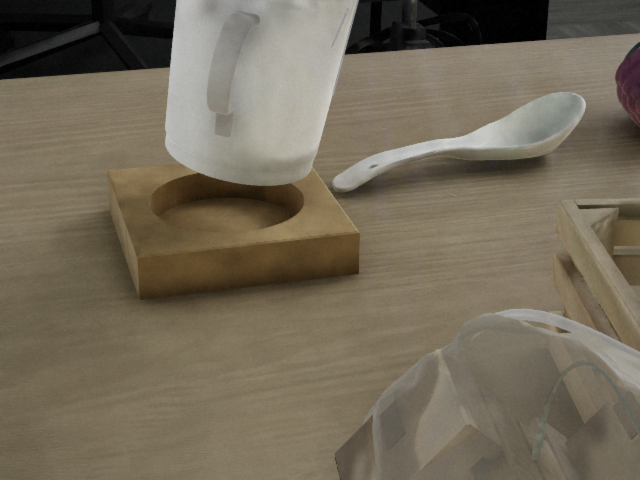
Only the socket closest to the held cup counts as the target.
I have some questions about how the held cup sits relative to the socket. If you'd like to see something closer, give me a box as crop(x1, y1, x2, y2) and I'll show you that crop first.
crop(50, 0, 400, 350)
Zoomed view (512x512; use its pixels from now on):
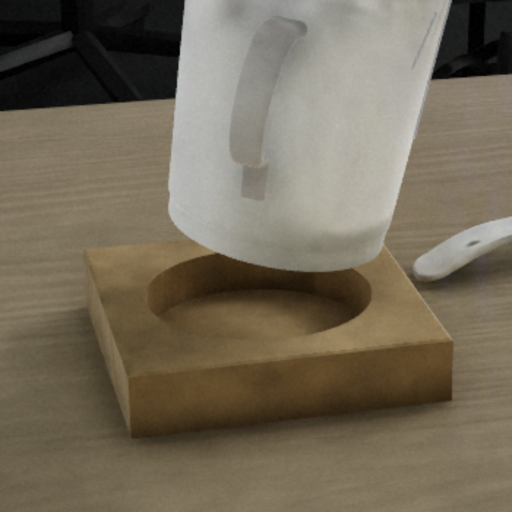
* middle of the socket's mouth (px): [259, 292]
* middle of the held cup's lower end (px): [276, 225]
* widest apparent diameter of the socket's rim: 227 px
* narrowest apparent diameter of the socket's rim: 90 px
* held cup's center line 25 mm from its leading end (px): [289, 147]
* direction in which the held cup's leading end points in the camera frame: [-0.19, 0.88, 0.43]
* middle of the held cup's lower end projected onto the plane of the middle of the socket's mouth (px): [277, 284]
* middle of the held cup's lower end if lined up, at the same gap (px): [257, 232]

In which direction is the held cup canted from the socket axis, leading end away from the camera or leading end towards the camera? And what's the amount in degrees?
1° away

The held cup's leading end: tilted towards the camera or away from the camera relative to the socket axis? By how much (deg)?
1° away

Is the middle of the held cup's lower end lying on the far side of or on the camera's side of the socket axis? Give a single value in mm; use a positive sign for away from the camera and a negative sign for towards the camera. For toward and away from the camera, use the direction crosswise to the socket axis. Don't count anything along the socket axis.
5.5
